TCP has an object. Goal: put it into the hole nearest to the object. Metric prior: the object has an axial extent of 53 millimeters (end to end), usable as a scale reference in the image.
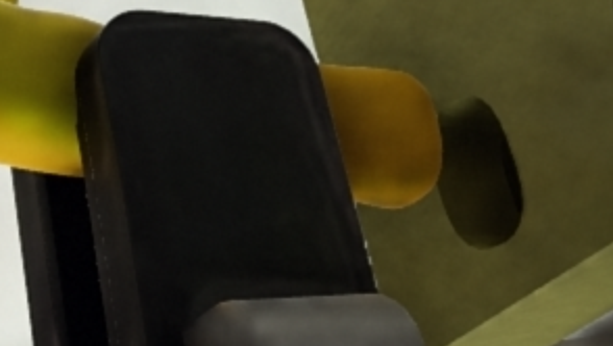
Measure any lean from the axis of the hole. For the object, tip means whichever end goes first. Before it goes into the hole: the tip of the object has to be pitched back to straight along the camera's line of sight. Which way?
Away from the lens
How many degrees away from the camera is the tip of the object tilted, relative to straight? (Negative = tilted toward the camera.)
-6°
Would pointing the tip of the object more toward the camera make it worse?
Yes
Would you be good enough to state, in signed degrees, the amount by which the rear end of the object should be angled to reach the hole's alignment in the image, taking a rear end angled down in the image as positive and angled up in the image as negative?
+4°
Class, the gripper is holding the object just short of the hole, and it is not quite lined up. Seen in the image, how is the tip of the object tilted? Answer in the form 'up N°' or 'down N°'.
down 4°
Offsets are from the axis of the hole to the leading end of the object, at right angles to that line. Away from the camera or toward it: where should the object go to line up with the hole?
Away from it
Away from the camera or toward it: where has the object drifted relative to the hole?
Toward it
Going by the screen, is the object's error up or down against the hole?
The error is up on the screen.
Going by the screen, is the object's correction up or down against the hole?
The correction is down on the screen.
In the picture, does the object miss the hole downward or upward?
It misses upward in the picture.
